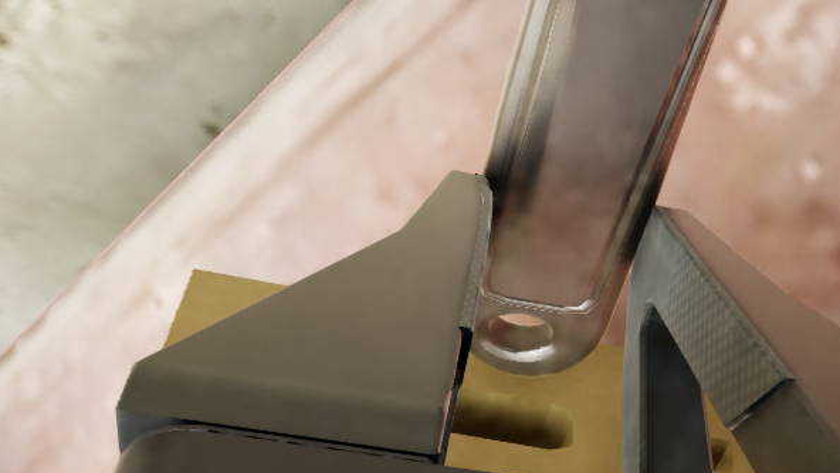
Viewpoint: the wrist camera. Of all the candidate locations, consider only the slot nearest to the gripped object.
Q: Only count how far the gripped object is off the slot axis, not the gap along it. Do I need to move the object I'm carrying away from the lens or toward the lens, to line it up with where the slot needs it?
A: I need to move it toward the lens.
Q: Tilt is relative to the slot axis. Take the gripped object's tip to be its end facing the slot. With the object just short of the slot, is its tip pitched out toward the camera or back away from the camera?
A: Back away from the camera
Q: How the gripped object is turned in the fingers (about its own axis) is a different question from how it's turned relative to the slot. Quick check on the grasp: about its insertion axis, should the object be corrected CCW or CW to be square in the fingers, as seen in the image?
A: CCW
